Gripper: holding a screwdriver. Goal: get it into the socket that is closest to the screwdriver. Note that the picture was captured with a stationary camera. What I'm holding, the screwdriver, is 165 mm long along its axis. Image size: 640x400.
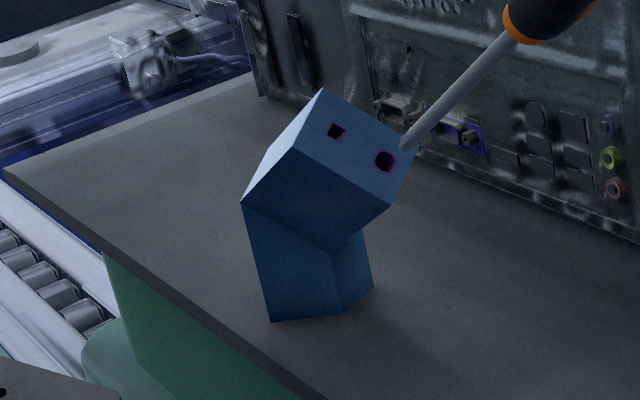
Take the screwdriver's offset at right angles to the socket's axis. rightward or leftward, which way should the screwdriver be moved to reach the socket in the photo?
leftward
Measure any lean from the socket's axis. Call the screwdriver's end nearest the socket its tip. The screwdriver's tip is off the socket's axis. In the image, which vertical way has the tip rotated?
Down
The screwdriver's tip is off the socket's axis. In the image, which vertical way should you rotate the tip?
Up
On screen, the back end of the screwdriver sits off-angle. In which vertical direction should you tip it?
Down
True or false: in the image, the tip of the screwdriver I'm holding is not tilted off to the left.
True
